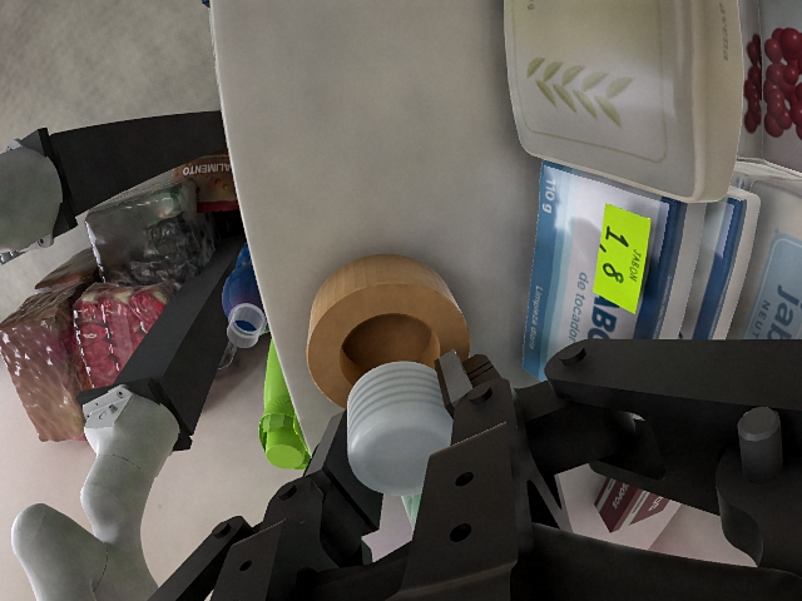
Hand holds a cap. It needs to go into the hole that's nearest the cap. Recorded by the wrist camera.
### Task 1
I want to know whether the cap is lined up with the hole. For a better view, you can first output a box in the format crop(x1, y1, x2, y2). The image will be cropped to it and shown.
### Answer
crop(270, 260, 530, 520)
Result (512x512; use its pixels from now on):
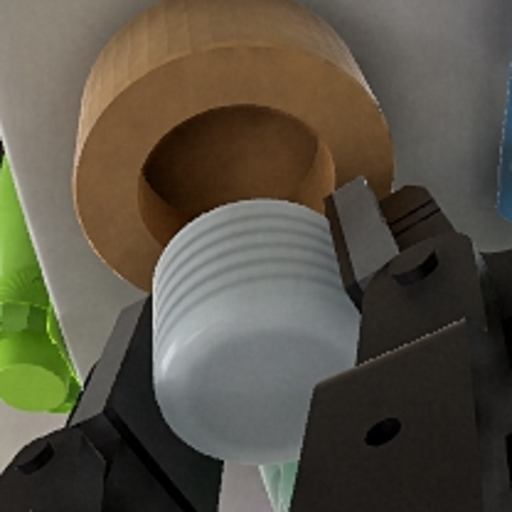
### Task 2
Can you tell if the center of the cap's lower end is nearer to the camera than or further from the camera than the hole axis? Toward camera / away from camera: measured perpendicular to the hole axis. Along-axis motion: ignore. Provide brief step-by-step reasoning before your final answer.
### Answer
Leading end at (256, 289), hole at (237, 192)
Gap along the axis ≈ 14.6 mm
Pushed straight in, it lands at (244, 227)
Its miss has a component of 35.5 px further from the camera
Scale that way ≈ 5.04 px/mm
Offset = 35.5 / 5.04 = 7.0 mm
Answer: Further
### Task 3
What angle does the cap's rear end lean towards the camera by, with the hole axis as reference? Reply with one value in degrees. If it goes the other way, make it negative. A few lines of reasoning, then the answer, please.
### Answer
If it were straight, the cap would be seen about 43° from end-on
It's seen about 37° from end-on
Its rear end leans 43 - 37 = 6° nearer to the camera, so its leading end points further from the camera
Answer: 6
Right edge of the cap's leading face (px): (358, 269)
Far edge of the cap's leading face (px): (271, 364)
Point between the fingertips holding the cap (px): (275, 311)
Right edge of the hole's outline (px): (336, 173)
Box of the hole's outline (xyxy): [137, 104, 335, 269]
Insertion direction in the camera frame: [-0.13, -0.46, 0.88]
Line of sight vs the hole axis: 36°
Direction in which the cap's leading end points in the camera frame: [-0.10, -0.36, 0.93]
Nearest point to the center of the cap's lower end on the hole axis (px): (248, 253)
